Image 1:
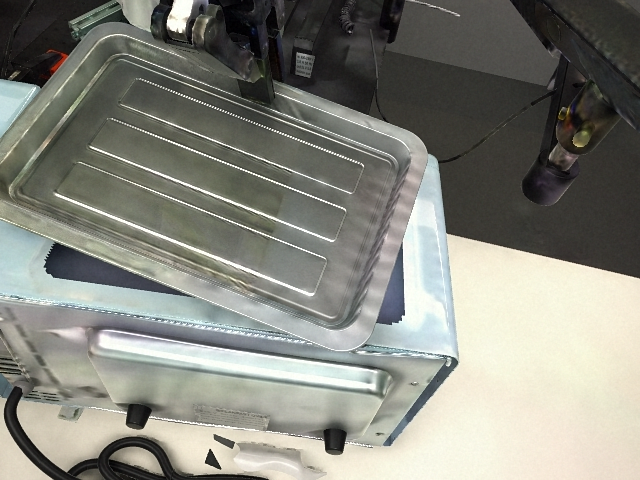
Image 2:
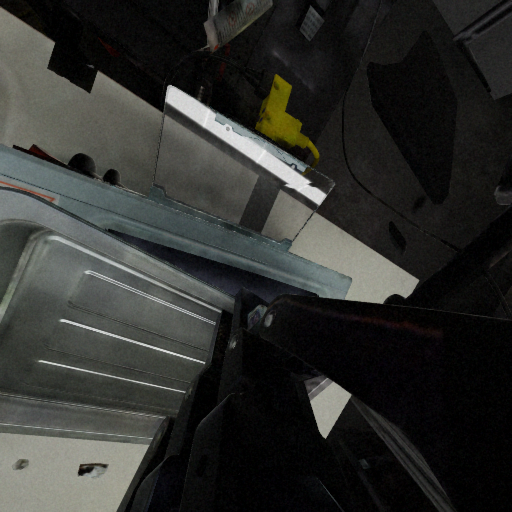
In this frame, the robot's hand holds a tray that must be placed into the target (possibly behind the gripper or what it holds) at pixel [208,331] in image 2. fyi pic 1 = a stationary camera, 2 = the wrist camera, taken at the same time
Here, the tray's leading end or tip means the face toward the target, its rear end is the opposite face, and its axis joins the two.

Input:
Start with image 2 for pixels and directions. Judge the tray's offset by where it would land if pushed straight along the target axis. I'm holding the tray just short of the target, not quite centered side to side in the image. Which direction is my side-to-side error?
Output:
Leftward.
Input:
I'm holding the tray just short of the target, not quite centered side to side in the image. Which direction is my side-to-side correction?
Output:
Rightward.
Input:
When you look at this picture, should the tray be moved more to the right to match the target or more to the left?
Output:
right
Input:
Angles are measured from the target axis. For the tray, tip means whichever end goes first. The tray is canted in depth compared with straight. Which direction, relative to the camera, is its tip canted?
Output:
Toward the camera
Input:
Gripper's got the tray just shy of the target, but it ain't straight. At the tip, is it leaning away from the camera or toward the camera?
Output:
Toward
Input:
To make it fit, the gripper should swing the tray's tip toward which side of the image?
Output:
Left
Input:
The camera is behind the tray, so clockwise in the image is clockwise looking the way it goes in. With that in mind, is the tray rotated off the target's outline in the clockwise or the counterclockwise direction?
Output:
It's rotated off in the clockwise direction.
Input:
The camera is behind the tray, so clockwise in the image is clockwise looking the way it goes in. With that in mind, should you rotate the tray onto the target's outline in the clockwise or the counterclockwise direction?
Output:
Rotate it in the counterclockwise direction.
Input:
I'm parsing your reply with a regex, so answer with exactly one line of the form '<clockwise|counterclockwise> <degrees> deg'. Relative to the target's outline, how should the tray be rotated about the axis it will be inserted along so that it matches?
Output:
counterclockwise 14 deg
